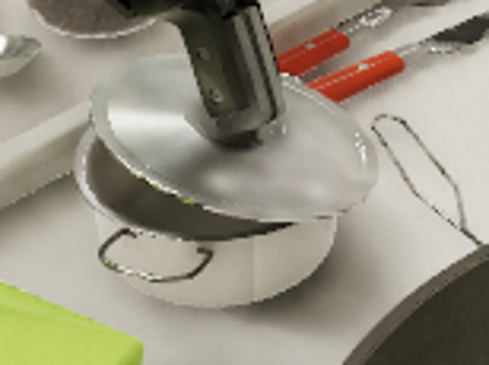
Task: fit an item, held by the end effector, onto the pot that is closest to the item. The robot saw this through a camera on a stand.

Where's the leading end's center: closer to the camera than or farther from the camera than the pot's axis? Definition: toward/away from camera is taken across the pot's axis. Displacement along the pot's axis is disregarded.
Closer

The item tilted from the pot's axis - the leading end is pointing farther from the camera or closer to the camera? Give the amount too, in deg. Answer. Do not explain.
3° closer

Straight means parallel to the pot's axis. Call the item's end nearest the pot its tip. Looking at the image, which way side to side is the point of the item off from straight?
Left

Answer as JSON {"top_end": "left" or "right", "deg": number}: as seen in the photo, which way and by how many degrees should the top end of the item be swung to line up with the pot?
{"top_end": "left", "deg": 17}

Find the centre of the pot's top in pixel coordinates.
[213, 152]

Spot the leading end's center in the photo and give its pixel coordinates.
[235, 133]

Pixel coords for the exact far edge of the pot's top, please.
[210, 78]

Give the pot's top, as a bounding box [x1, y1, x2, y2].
[73, 78, 353, 241]

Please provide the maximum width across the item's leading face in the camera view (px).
299

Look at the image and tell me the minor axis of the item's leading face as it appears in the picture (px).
149

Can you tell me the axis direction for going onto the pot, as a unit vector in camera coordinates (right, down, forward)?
[0.04, 0.82, 0.58]

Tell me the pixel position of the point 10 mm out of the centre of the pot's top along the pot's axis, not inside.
[211, 128]

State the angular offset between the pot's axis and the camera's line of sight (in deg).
55

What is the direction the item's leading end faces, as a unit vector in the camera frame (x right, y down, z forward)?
[-0.24, 0.82, 0.51]

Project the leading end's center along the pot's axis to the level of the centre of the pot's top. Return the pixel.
[237, 176]

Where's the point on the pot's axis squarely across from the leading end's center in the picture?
[210, 110]
